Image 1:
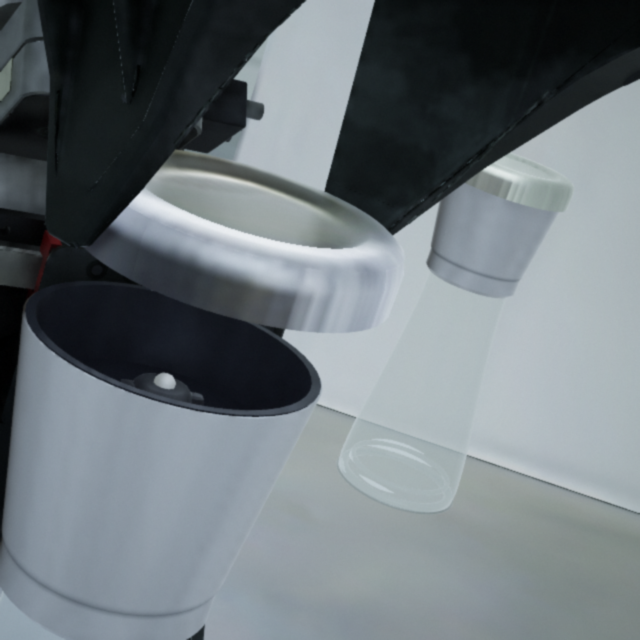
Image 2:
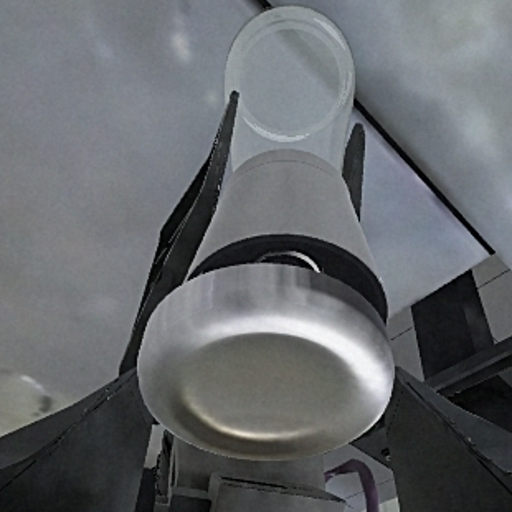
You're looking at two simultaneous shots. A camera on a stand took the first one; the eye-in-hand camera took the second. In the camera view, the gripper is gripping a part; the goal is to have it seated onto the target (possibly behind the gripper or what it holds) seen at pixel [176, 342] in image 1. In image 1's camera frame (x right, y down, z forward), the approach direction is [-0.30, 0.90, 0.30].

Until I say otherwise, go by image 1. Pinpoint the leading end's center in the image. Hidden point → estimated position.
(233, 261)
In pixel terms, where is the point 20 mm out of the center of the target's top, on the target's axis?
(204, 251)
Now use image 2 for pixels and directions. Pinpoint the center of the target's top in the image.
(282, 320)
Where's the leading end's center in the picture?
(266, 360)
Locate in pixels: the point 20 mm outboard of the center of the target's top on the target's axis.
(281, 372)
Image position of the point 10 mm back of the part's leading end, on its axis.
(265, 389)
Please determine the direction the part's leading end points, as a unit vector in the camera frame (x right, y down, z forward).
[0.02, -0.76, 0.65]
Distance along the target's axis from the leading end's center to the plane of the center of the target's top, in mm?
20.1 mm
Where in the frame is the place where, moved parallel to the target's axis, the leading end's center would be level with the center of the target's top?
(269, 308)
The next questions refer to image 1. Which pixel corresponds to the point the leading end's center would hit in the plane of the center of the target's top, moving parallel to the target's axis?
(205, 353)
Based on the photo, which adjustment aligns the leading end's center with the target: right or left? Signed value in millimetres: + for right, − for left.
-6.1
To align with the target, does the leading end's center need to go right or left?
Left
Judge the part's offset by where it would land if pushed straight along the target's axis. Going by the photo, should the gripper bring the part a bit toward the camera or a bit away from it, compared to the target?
A bit away from the camera, 1.2 mm.
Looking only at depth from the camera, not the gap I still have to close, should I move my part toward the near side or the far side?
Toward the far side.
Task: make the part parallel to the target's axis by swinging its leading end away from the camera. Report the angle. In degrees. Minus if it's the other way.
-1
